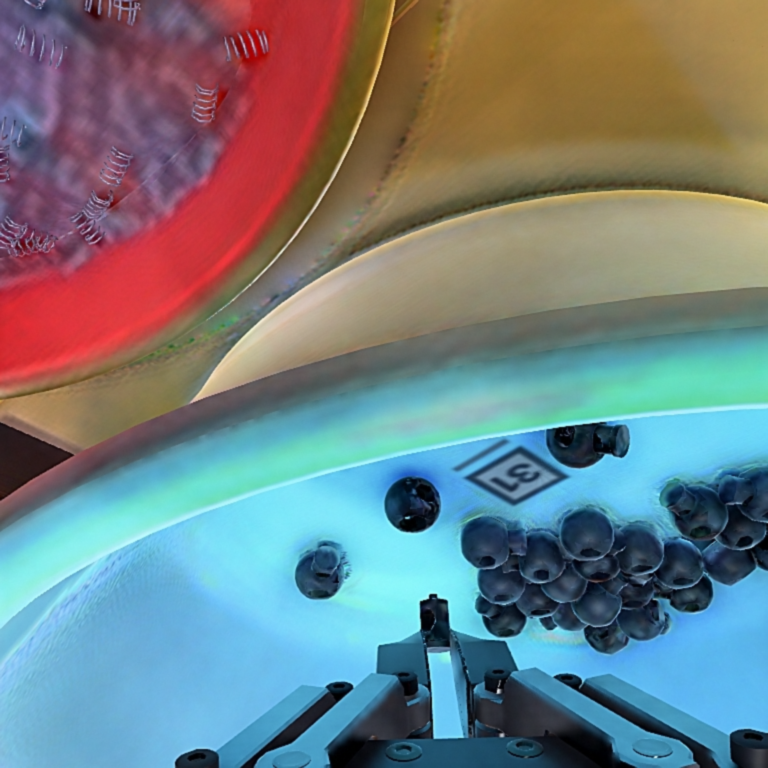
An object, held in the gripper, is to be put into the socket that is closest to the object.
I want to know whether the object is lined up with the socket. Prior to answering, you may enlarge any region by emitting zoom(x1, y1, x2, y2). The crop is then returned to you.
zoom(320, 450, 530, 660)
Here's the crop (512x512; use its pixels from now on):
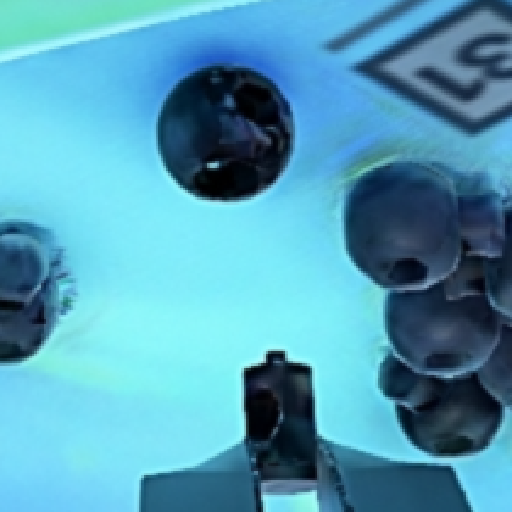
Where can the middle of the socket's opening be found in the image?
[227, 179]
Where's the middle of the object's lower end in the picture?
[275, 352]
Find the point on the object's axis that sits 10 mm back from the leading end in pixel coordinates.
[281, 439]
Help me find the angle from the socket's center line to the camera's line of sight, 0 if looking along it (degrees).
59
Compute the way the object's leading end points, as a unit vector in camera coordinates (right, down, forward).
[-0.03, -0.87, 0.49]
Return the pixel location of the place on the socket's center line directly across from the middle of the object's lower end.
[238, 368]
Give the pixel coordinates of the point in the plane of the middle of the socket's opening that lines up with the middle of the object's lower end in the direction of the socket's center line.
[262, 162]
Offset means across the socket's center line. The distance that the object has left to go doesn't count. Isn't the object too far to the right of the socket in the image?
Yes
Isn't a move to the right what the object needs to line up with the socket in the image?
No
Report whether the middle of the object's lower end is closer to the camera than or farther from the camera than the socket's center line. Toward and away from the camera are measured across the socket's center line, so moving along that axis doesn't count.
Closer
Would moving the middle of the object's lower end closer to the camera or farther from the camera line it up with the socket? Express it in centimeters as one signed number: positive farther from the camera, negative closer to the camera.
0.37
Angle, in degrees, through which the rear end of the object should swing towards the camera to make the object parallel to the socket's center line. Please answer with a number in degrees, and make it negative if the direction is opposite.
12
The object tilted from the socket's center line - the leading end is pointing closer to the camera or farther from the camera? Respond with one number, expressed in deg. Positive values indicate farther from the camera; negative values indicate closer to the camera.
-12
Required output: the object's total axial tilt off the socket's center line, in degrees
12
